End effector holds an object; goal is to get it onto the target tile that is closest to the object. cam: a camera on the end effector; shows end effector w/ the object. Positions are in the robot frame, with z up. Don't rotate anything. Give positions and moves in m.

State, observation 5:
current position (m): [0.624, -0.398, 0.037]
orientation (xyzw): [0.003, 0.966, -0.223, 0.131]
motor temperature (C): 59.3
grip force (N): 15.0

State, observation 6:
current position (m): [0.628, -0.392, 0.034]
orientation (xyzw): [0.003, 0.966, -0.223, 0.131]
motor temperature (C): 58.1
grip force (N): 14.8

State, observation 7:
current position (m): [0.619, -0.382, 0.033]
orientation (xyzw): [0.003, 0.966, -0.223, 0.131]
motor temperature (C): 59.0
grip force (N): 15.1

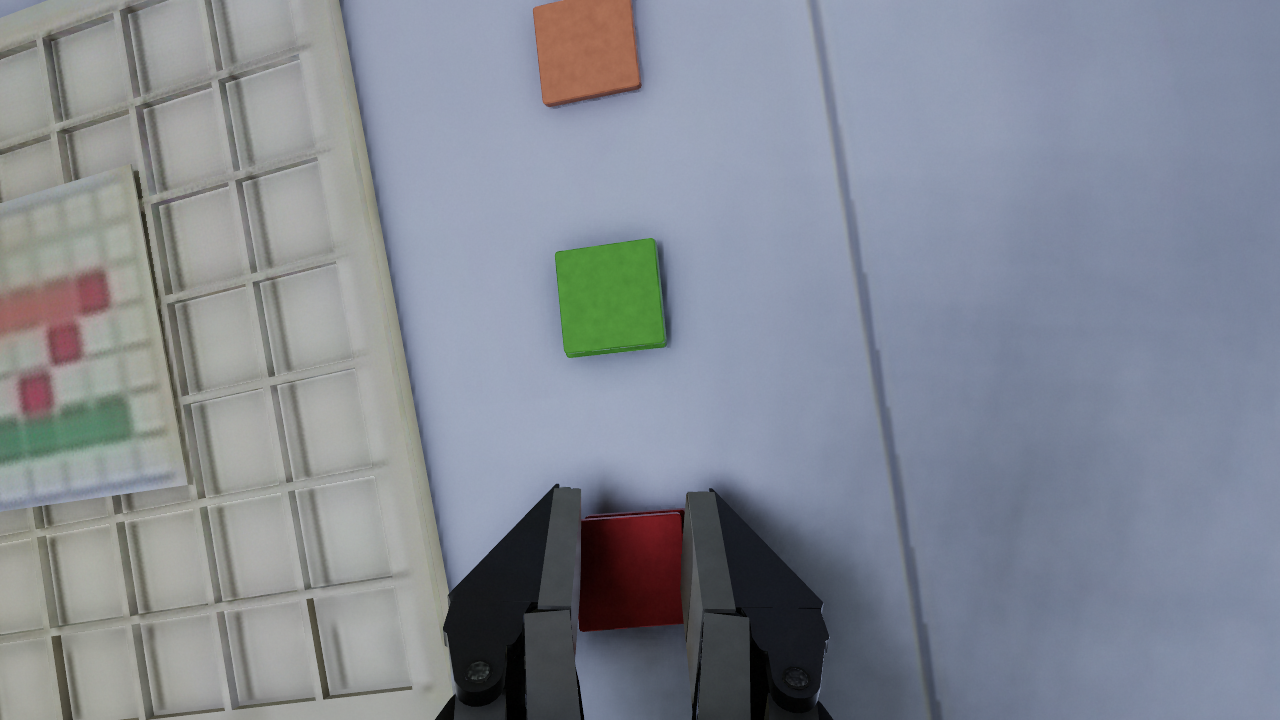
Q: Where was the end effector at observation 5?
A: [0.624, -0.398, 0.037]
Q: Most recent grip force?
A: 15.1 N
